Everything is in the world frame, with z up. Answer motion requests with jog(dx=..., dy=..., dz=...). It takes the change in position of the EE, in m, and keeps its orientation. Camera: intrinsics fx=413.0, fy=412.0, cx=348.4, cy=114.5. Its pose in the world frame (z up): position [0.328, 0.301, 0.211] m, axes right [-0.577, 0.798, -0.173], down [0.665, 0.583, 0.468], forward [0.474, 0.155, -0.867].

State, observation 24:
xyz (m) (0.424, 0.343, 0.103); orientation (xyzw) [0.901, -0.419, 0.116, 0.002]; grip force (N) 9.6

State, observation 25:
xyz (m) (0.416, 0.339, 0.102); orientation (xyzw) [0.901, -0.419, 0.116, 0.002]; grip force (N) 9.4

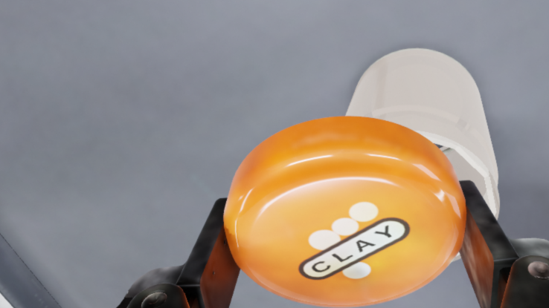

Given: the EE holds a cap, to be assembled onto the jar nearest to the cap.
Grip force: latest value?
9.4 N
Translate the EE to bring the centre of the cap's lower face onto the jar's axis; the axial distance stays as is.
jog(dx=0.003, dy=0.026, dz=0.000)
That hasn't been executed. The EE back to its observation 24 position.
jog(dx=0.008, dy=0.004, dz=0.001)
